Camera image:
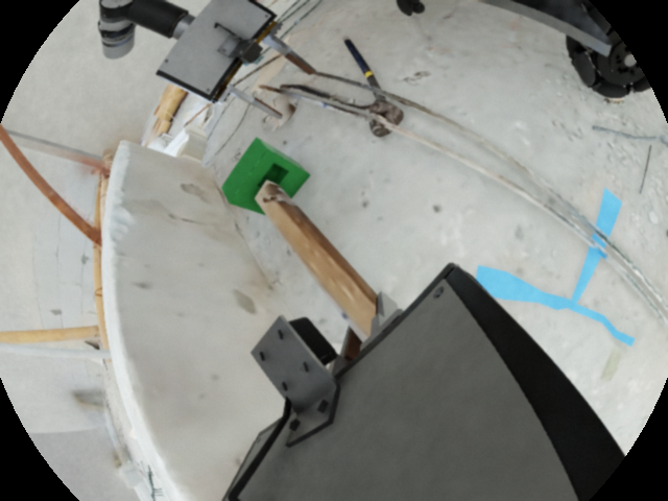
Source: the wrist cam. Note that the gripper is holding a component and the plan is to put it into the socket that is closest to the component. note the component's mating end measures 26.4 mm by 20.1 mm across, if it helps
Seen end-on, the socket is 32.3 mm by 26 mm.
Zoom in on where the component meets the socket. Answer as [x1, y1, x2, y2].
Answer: [210, 140, 340, 270]
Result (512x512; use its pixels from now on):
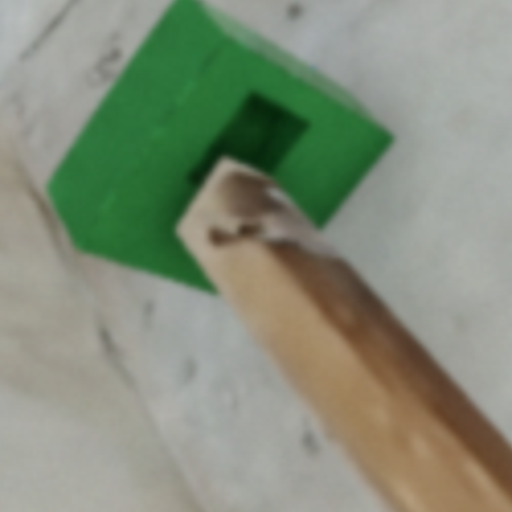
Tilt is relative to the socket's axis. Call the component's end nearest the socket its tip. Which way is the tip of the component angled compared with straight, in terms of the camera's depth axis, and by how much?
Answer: Away from the camera, 3°
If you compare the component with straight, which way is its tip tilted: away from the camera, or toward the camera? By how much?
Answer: Away from the camera, 3 degrees
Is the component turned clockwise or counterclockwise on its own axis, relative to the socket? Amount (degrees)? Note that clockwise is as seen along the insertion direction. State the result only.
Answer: counterclockwise, 1°
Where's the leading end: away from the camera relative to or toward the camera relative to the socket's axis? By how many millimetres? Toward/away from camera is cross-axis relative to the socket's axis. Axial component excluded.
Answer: away, 7 mm
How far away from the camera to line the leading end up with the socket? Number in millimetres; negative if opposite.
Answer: -7
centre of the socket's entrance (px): [249, 150]
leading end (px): [223, 202]
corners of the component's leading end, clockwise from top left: [223, 155], [272, 178], [223, 247], [173, 228]
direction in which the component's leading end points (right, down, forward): [-0.56, -0.67, 0.49]
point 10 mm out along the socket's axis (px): [263, 168]
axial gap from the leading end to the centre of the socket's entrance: 3 mm
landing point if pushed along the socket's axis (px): [219, 197]
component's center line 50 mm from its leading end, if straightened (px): [300, 308]
